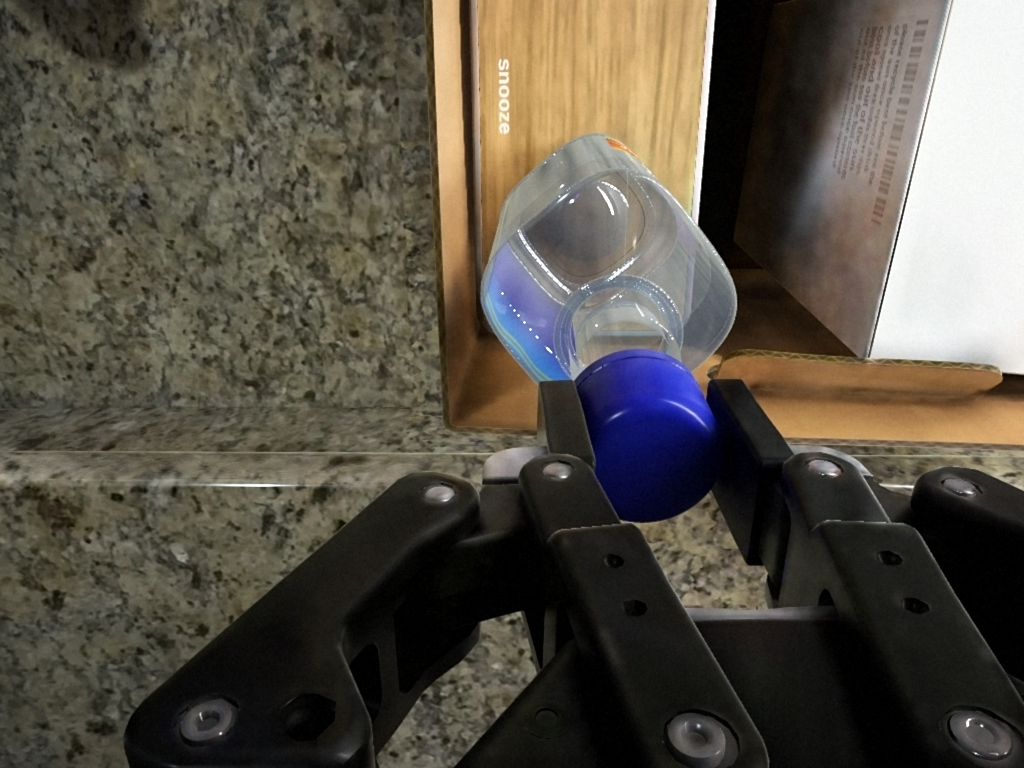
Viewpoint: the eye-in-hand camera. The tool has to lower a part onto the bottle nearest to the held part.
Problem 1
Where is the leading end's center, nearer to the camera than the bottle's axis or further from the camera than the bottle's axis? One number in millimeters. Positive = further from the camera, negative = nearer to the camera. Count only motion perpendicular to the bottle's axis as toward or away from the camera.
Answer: 5.9
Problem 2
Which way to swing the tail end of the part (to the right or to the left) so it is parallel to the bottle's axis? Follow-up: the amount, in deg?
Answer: 2° left
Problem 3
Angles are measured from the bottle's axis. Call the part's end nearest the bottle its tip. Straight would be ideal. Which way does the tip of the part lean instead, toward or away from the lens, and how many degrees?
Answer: Toward the lens, 6°
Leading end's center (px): (632, 411)
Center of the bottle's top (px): (626, 367)
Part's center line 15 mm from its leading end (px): (644, 448)
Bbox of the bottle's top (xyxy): [570, 314, 682, 417]
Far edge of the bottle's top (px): (638, 416)
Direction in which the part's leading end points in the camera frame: [-0.03, -0.46, 0.89]
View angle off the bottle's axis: 22°
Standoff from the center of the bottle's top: 11.2 mm
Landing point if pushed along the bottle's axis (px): (627, 391)
